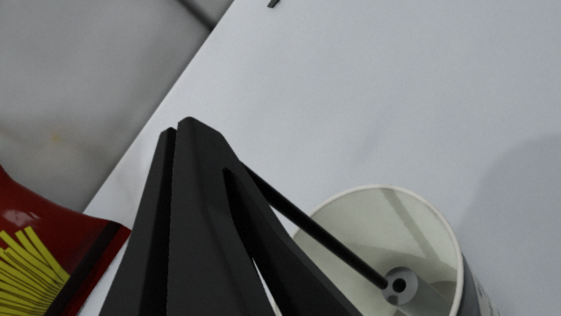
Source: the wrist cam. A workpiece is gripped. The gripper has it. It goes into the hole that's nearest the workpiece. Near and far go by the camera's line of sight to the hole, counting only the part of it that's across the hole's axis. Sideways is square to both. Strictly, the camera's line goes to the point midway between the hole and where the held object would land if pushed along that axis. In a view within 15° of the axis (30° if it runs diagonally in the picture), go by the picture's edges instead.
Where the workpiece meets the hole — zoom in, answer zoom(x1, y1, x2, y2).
zoom(340, 216, 440, 316)
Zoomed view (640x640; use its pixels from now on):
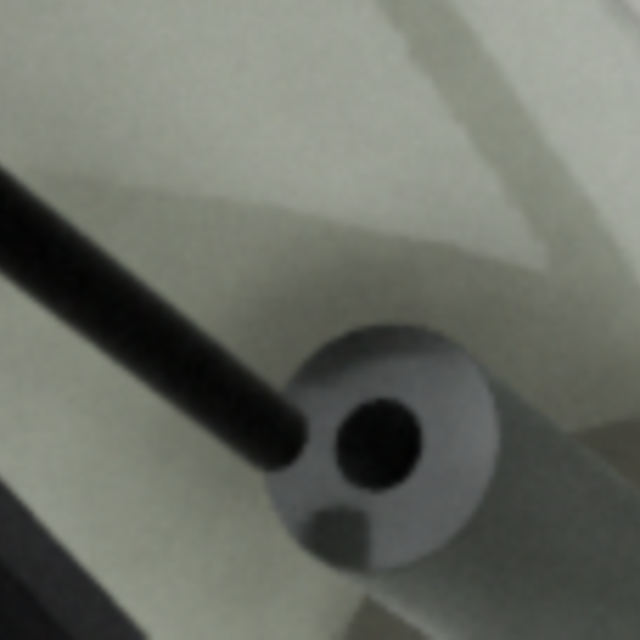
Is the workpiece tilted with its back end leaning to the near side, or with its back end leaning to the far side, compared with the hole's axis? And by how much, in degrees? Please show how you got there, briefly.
If it were straight, the workpiece would be seen about 32° from end-on
It's seen about 30° from end-on
Its back end leans 32 - 30 = 2° to the near side, so its leading end points to the far side
Answer: Near side, 2 degrees
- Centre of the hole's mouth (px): [378, 445]
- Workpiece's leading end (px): [271, 434]
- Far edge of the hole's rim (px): [343, 420]
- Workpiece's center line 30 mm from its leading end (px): [55, 264]
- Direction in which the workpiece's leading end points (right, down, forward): [0.53, 0.48, 0.70]
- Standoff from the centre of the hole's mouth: 10.9 mm
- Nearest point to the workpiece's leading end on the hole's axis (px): [302, 389]
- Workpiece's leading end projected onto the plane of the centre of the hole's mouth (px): [348, 488]
